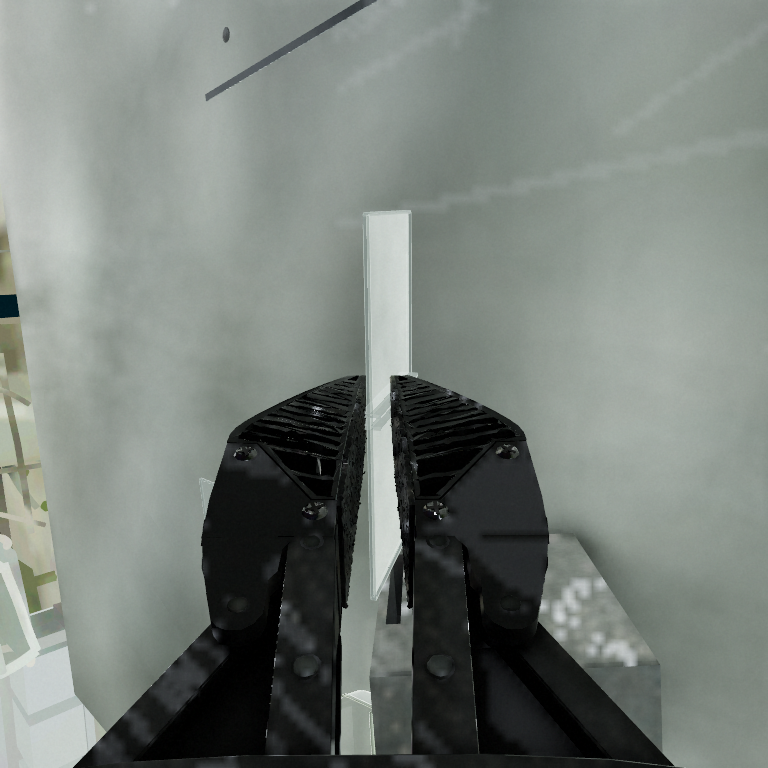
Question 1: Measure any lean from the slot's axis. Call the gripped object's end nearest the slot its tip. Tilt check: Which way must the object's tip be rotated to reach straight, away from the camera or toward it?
The tip must be rotated 8° toward the camera.
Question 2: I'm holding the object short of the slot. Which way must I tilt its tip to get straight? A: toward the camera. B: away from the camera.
A
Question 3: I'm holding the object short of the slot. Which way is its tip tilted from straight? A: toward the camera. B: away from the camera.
B
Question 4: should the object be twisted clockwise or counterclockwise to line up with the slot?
counterclockwise
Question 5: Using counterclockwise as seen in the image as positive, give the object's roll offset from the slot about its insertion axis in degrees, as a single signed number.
-12
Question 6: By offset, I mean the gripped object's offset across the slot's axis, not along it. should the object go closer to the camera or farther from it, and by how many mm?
closer to the camera, 5 mm
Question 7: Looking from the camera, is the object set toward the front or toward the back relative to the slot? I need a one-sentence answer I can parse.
It is set toward the back.
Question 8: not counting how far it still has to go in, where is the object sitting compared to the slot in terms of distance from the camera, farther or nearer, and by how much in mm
farther, 5 mm
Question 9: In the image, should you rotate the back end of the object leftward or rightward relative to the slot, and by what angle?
Leftward, 3°
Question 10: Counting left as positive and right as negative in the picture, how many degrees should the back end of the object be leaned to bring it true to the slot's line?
3°
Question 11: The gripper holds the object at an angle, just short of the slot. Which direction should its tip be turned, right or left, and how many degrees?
Right, 3 degrees
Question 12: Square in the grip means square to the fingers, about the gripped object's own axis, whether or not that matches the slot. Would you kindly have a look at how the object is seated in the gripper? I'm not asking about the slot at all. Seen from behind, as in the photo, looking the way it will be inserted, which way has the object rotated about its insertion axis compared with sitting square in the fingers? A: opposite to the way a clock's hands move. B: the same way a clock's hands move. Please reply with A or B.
B
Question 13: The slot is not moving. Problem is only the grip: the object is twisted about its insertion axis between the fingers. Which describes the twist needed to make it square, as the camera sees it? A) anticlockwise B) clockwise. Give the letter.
A
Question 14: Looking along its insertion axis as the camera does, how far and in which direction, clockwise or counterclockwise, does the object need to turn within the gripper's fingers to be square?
It needs to turn 15° counterclockwise in the fingers.
